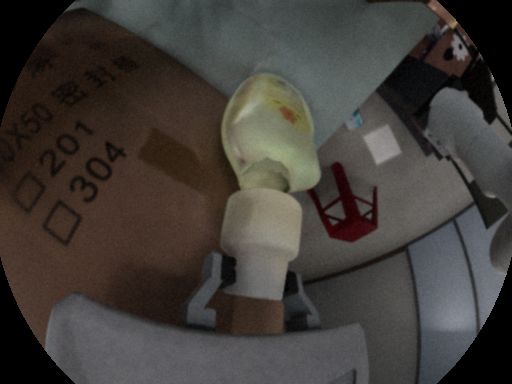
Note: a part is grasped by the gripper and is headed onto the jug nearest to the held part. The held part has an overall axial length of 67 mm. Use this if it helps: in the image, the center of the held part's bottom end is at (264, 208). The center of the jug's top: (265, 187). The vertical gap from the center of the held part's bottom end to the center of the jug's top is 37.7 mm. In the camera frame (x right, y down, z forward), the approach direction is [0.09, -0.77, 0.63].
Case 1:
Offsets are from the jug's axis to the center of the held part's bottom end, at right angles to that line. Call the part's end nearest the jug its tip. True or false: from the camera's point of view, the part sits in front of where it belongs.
True

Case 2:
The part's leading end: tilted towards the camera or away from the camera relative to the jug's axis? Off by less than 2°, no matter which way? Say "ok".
Towards

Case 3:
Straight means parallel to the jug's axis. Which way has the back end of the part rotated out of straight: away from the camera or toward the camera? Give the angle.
Away from the camera, 6°

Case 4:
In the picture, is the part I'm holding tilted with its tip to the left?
No

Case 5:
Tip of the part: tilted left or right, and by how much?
Right by 3°

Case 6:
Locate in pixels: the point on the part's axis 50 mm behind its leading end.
(255, 272)

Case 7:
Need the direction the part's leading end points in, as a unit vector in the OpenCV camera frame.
[0.14, -0.83, 0.55]

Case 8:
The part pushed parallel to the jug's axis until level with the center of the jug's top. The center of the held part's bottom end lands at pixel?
(267, 173)

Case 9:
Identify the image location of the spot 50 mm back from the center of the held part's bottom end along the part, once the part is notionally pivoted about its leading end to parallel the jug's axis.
(259, 271)
